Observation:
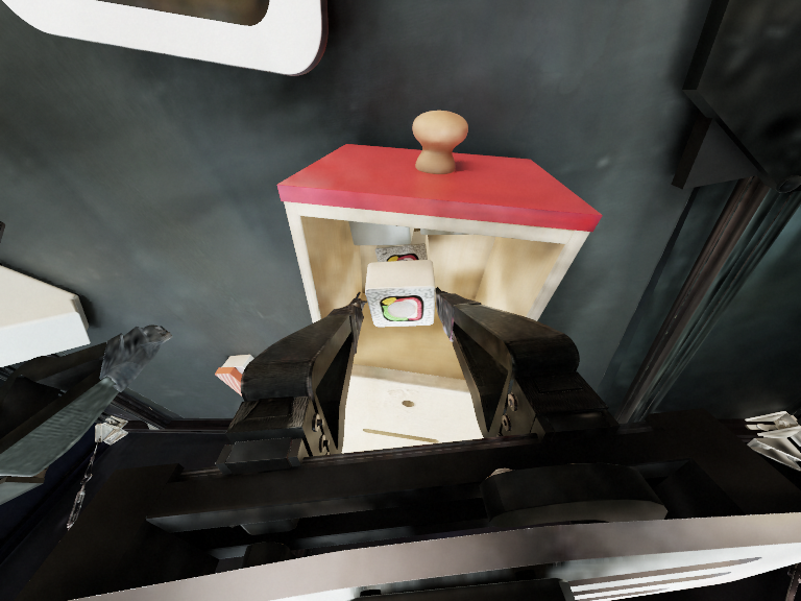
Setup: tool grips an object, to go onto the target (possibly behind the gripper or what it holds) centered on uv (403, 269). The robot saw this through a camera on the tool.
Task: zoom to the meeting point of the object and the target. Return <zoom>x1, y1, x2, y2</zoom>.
<zoom>300, 170, 480, 350</zoom>
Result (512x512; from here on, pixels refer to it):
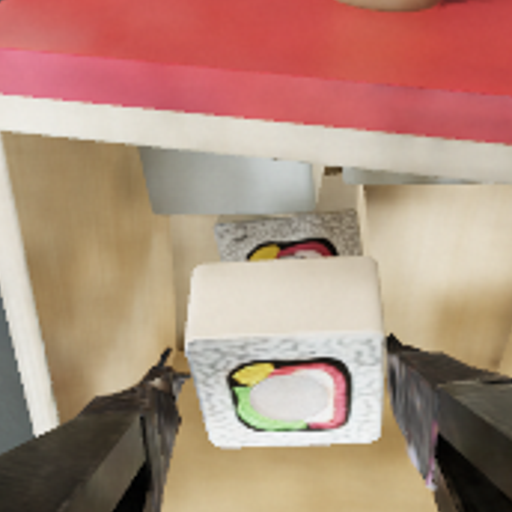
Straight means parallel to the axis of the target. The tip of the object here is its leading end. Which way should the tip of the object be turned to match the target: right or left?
Right
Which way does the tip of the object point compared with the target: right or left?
Left
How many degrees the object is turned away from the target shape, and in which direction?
8° clockwise
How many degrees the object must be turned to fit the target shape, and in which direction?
8° counterclockwise
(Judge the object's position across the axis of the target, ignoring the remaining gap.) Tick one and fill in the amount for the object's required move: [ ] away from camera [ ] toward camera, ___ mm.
Away from camera, 10 mm
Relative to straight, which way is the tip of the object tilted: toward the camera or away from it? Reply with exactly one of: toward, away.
toward
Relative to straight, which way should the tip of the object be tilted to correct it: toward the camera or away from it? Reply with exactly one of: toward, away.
away
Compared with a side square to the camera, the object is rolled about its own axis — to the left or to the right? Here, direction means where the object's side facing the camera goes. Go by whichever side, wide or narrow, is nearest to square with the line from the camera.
Left
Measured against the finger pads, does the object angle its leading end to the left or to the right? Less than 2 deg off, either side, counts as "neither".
Right
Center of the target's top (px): [294, 283]
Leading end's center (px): [289, 316]
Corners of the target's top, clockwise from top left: [207, 228], [356, 211], [373, 334], [241, 344]
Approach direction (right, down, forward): [0.12, -0.65, 0.75]
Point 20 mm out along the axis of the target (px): [284, 330]
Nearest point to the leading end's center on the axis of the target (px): [280, 349]
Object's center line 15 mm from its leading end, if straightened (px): [281, 359]
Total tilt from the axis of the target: 15 deg
